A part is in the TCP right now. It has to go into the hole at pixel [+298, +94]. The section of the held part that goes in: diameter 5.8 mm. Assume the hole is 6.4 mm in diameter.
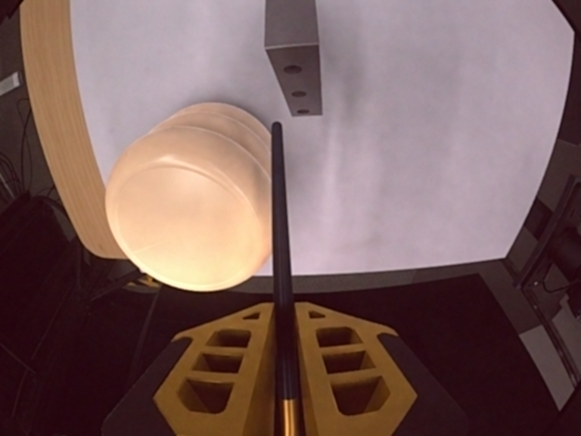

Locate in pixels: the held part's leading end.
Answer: (276,122)

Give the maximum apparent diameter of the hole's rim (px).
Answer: 15 px

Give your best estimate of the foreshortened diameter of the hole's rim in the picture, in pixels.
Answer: 6 px

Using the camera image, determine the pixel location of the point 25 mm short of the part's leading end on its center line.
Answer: (278,182)

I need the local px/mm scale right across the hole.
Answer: 2.4

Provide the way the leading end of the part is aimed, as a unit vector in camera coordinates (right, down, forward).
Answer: [-0.04, -0.99, 0.11]

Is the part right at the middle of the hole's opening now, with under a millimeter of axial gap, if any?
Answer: No

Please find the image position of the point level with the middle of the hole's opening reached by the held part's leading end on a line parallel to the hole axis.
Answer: (276,92)

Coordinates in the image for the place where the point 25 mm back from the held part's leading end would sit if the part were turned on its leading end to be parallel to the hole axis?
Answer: (277,183)

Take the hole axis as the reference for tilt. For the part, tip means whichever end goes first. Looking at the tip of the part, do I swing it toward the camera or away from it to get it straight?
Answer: Toward

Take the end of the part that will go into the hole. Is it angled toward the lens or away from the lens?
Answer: Away from the lens

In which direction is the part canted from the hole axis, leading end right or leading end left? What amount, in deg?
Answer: Left, 1.2°

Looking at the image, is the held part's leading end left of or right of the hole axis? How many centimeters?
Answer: Left, 0.93 cm

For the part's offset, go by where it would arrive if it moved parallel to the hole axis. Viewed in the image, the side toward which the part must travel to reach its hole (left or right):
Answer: Right

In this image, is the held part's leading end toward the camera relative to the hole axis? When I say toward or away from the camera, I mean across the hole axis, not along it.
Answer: Yes

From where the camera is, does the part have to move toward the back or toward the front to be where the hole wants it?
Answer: back
